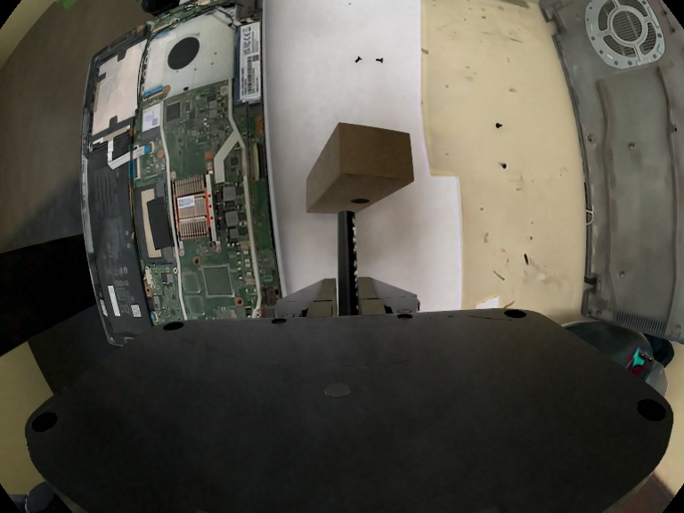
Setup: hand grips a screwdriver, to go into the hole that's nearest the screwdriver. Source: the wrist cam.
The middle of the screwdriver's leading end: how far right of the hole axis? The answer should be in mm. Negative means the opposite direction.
-8
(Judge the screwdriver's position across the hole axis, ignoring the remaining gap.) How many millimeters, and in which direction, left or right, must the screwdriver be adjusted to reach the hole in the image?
8 mm, right
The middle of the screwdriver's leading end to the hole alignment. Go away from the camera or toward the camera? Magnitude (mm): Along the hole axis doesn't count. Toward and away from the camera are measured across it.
Unclear from this view: somewhere between 6 mm toward and 4 mm away. I'd look again from closer, or from another side.
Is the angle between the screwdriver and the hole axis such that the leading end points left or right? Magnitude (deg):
0 degrees
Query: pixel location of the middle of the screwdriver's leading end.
(346, 213)
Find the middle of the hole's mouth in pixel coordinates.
(360, 201)
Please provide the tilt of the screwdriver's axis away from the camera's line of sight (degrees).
74 degrees
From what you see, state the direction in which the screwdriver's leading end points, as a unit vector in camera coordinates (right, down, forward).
[-0.03, -0.99, 0.13]
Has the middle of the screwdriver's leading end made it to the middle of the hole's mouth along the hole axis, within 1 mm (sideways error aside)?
no
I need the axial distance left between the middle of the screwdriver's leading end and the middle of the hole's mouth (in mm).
7 mm
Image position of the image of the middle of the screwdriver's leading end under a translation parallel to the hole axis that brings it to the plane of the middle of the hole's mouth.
(346, 200)
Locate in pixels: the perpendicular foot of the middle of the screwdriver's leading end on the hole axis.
(360, 213)
